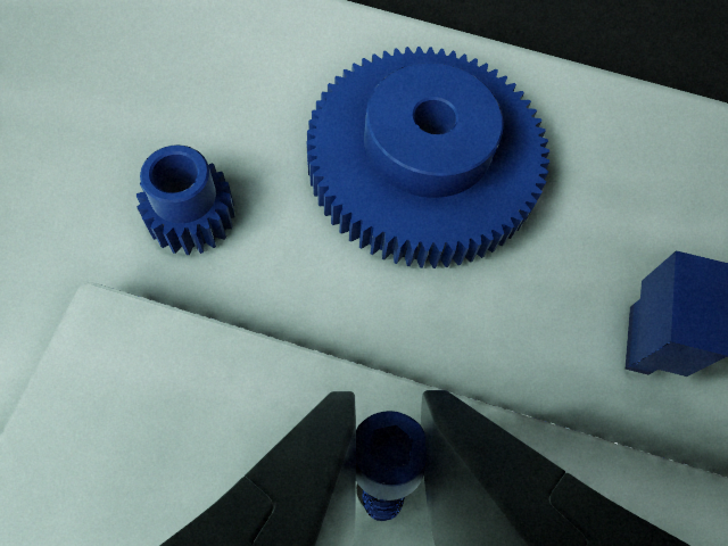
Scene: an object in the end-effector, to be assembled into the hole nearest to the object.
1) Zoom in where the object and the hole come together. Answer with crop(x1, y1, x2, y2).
crop(310, 396, 460, 546)
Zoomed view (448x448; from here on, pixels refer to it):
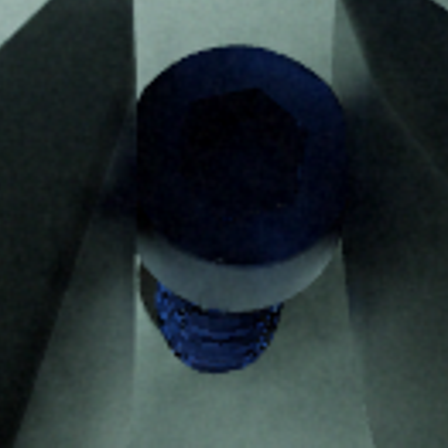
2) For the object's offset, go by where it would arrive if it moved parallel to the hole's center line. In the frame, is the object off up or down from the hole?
down
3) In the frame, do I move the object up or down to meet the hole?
up
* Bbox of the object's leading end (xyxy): [155, 249, 278, 373]
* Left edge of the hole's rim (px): (139, 275)
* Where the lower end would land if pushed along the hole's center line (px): (213, 313)
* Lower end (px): (216, 310)
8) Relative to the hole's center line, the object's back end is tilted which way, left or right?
Left
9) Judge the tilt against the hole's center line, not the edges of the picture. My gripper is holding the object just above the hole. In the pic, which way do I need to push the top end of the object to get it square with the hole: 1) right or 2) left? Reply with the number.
1
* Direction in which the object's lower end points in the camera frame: [-0.02, 0.59, 0.81]
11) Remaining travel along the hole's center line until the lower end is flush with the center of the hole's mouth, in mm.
Can't tell exactly from nearly end-on: roughly 0 to 5 mm. A side view would settle it.
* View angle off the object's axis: 17°
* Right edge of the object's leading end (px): (279, 309)
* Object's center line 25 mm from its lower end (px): (237, 169)
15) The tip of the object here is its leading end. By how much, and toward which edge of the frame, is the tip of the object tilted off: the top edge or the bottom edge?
12° toward the bottom edge
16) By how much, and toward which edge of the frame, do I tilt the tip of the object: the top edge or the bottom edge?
12° toward the top edge
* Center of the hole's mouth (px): (208, 276)
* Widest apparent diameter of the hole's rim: 144 px
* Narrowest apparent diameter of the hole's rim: 136 px
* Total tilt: 12°
